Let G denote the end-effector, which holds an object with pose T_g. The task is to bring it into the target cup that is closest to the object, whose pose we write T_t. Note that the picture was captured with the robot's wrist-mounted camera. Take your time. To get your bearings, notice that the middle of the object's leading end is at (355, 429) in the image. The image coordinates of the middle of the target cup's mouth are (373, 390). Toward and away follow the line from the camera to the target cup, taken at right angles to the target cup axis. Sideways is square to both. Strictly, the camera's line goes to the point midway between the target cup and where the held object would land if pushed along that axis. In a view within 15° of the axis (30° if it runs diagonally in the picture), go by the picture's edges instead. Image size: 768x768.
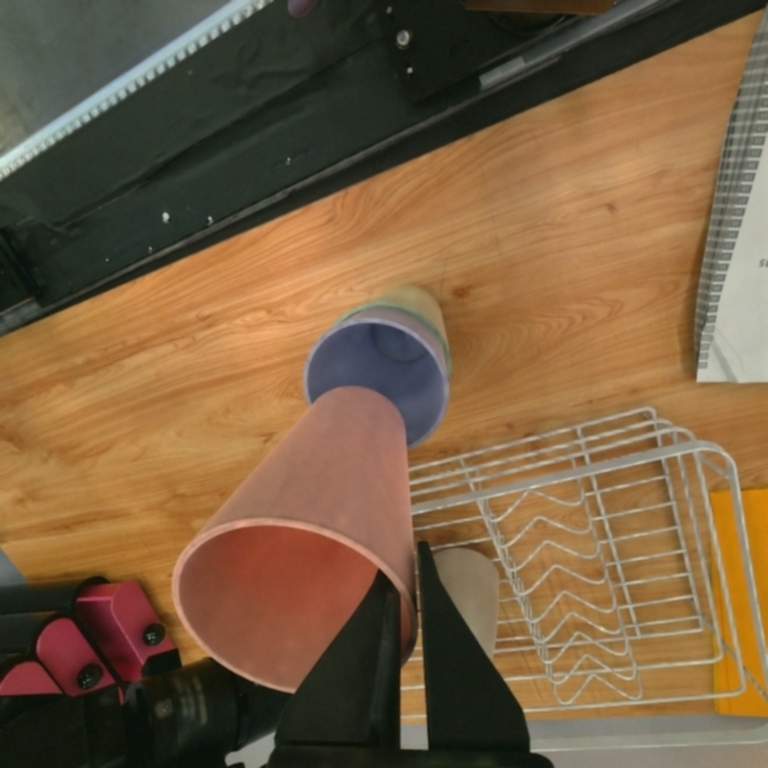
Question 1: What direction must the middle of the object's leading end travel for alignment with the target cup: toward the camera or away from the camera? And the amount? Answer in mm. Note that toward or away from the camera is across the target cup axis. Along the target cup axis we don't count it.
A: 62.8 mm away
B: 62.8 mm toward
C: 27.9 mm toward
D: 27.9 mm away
C
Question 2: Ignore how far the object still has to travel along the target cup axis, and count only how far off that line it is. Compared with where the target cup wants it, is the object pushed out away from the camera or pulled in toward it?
Pushed out
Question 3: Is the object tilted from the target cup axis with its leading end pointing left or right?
Left
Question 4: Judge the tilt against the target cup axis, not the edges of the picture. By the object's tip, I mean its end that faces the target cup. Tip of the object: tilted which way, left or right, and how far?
4° to the left
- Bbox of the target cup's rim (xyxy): [307, 323, 443, 450]
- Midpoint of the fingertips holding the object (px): (410, 572)
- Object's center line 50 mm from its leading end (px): (339, 479)
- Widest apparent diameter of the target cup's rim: 139 px
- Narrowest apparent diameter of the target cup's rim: 123 px
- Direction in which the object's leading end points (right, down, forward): [0.11, -0.42, 0.90]
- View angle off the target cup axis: 27°
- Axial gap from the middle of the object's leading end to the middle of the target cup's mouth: 2.9 mm
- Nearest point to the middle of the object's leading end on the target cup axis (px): (372, 392)
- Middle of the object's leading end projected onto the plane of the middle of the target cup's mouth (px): (357, 427)
